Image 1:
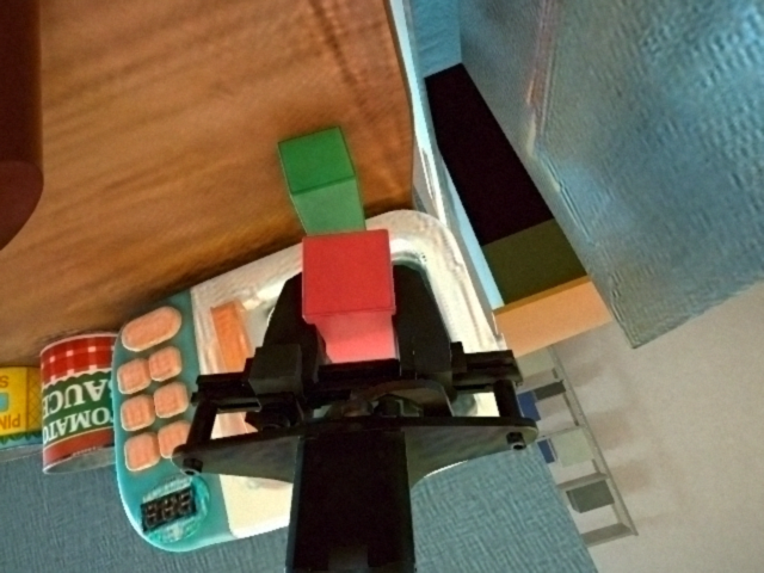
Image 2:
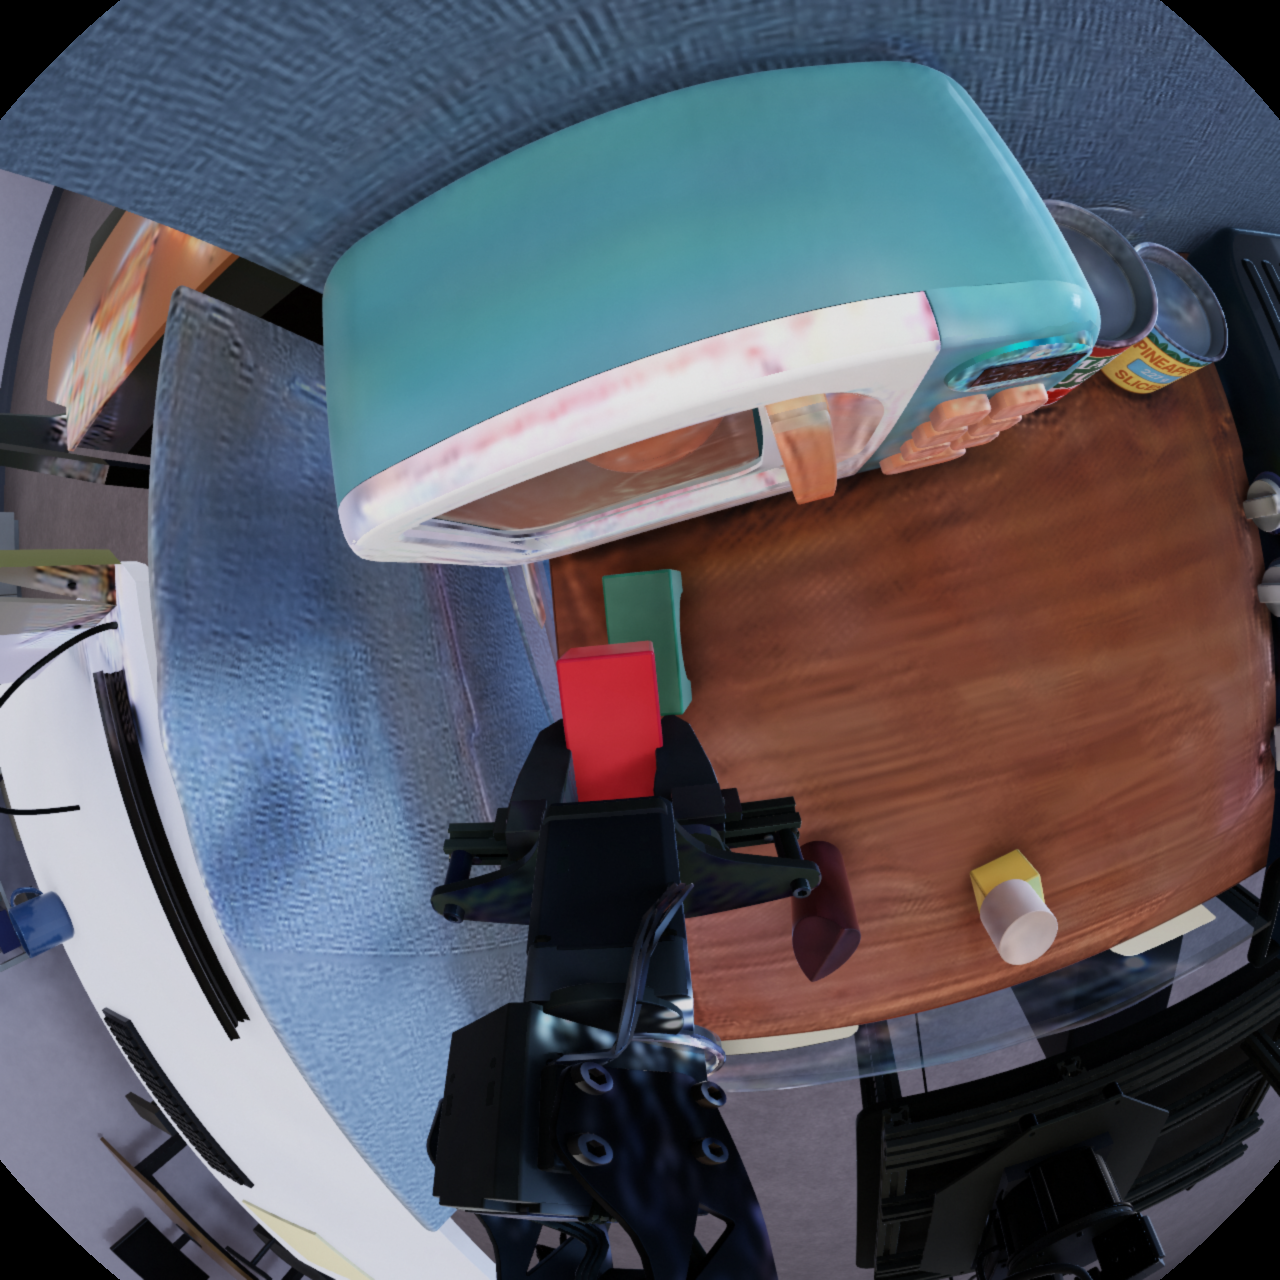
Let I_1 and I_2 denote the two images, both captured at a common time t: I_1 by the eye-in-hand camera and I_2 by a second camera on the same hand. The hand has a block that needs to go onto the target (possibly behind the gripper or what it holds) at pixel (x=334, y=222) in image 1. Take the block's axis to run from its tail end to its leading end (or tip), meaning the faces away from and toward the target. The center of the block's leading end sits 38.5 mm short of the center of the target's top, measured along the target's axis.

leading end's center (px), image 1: [354, 269]
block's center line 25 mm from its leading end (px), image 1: [358, 328]
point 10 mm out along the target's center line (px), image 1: [339, 239]
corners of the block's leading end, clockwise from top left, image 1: [301, 235], [388, 227], [394, 294], [330, 300]
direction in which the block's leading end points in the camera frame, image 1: [-0.07, -0.91, 0.40]
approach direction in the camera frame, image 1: [-0.28, -0.89, 0.37]
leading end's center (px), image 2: [618, 727]
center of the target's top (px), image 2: [642, 645]
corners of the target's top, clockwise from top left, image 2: [600, 575], [671, 567], [684, 715], [614, 719]
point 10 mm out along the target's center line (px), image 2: [636, 647]
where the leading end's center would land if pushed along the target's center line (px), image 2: [641, 705]
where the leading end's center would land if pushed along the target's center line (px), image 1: [331, 191]
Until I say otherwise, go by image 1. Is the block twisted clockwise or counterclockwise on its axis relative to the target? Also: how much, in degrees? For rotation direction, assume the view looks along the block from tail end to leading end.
counterclockwise, 0.1°
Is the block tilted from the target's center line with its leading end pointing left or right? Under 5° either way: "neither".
right
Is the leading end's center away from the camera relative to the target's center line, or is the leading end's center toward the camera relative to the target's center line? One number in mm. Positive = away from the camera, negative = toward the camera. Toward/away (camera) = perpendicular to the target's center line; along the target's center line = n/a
-25.3
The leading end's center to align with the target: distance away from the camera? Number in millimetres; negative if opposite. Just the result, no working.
25.3
